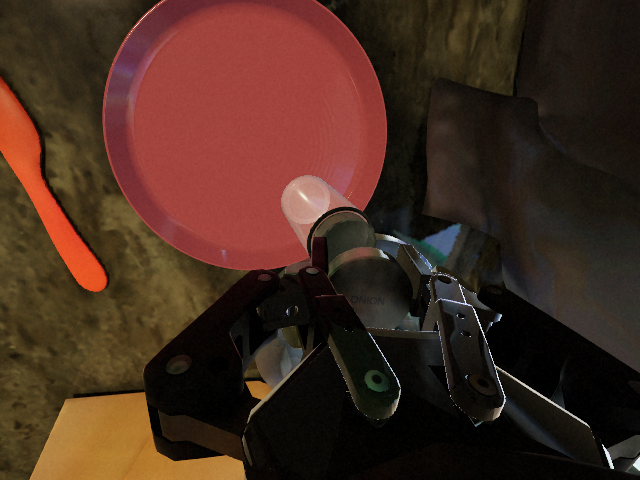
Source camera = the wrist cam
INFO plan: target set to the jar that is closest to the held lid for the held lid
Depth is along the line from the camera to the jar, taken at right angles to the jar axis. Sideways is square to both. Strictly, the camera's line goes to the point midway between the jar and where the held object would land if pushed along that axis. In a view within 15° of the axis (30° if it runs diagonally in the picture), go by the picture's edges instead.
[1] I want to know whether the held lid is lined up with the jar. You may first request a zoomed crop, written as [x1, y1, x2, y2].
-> [260, 160, 450, 350]
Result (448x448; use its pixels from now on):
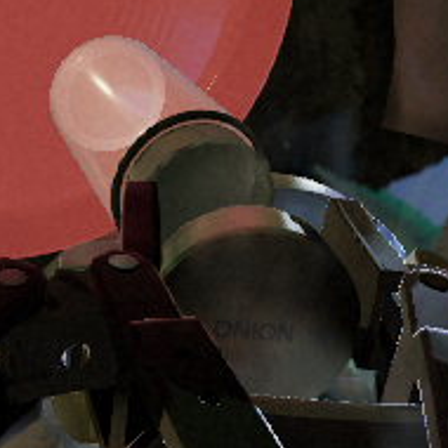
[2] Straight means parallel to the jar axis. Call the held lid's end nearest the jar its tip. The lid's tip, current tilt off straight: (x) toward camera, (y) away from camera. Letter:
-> y
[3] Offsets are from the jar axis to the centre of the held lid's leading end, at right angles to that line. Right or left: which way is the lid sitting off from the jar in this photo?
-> left
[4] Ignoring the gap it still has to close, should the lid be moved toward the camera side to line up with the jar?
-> Yes
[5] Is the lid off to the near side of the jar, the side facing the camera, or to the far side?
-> far
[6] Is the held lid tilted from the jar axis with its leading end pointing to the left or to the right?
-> right
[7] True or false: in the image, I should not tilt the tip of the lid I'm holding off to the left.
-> False
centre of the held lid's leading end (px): (242, 300)
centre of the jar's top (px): (206, 207)
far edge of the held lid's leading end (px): (296, 370)
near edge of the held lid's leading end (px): (184, 224)
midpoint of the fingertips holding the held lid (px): (232, 226)
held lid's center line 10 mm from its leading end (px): (250, 323)
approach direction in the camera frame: [-0.31, -0.42, 0.85]
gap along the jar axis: 29.6 mm
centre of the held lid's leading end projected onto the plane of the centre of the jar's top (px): (191, 234)
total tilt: 18°
